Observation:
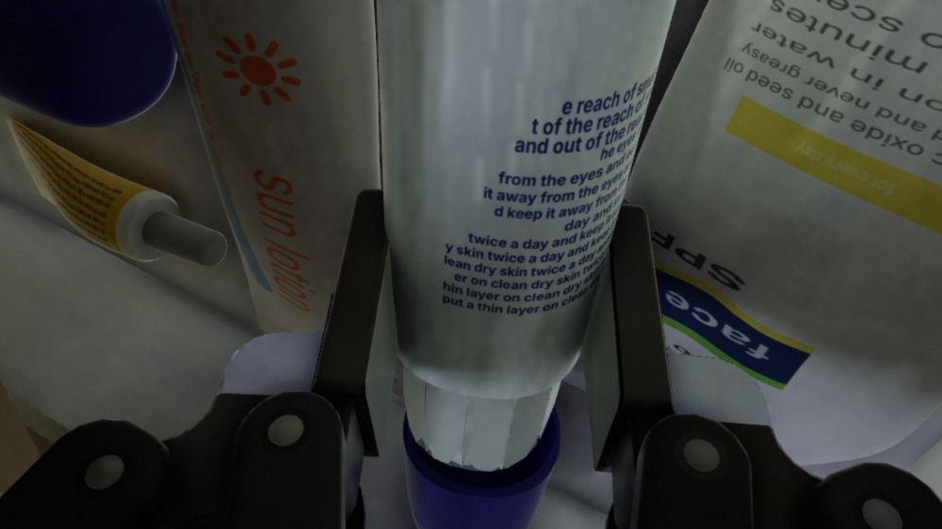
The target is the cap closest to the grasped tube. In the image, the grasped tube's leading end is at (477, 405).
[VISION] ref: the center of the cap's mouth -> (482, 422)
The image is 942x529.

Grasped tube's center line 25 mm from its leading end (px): (486, 330)
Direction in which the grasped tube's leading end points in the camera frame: [-0.07, 0.71, 0.70]
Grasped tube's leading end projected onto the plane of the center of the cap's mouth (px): (474, 428)
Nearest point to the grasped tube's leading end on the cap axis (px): (486, 399)
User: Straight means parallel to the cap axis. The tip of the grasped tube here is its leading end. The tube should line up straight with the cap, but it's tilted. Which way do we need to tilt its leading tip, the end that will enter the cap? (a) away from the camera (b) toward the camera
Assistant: b
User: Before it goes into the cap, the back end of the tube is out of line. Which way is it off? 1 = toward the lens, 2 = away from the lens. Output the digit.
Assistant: 1
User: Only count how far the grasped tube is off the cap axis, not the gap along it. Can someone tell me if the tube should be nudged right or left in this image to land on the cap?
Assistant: It should be nudged right.
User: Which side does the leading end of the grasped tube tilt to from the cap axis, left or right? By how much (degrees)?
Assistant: Right, 1°
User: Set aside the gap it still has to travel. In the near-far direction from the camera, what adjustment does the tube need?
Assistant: Move it farther from the camera.
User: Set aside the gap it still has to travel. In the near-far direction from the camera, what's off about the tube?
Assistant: It's too near the camera.
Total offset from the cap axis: 3 mm
